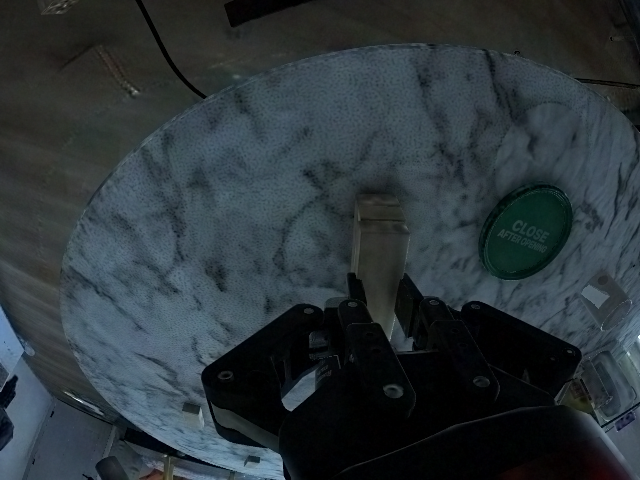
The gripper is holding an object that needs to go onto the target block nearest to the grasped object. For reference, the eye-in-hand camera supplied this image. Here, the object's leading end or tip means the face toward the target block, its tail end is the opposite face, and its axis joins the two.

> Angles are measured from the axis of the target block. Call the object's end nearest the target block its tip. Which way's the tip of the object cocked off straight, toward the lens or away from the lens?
Away
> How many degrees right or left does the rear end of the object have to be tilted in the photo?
2° left.
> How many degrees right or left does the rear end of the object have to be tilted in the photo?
2° left.
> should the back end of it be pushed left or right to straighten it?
left
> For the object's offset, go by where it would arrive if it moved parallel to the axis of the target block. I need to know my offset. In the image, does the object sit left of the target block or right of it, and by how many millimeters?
Left of it, 2.3 mm
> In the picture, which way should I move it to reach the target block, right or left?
right
